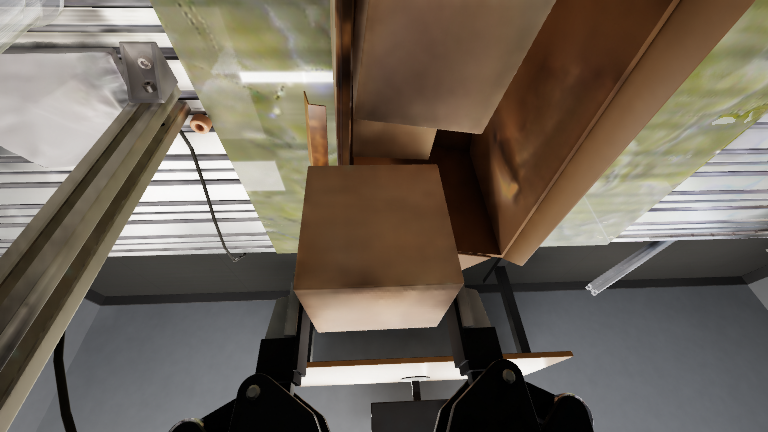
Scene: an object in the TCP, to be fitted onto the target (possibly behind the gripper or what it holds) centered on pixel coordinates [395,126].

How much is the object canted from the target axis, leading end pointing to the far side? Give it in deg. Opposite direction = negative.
-1
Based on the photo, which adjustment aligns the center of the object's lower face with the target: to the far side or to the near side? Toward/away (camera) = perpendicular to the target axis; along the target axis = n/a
Far side
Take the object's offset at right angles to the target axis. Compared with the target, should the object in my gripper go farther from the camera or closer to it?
It should go farther from the camera.
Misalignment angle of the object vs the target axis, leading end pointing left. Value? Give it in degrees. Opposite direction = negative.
1
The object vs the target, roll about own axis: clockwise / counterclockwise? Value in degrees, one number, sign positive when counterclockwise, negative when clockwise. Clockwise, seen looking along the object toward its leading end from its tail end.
3
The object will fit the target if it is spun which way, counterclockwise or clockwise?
clockwise
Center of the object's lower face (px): (373, 202)
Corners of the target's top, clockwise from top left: (352, 84), (448, 91), (429, 159), (351, 156)
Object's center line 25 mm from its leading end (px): (375, 244)
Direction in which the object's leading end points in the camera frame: [-0.06, -0.82, 0.57]
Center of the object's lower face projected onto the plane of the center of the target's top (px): (371, 121)
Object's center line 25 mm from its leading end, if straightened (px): (374, 244)
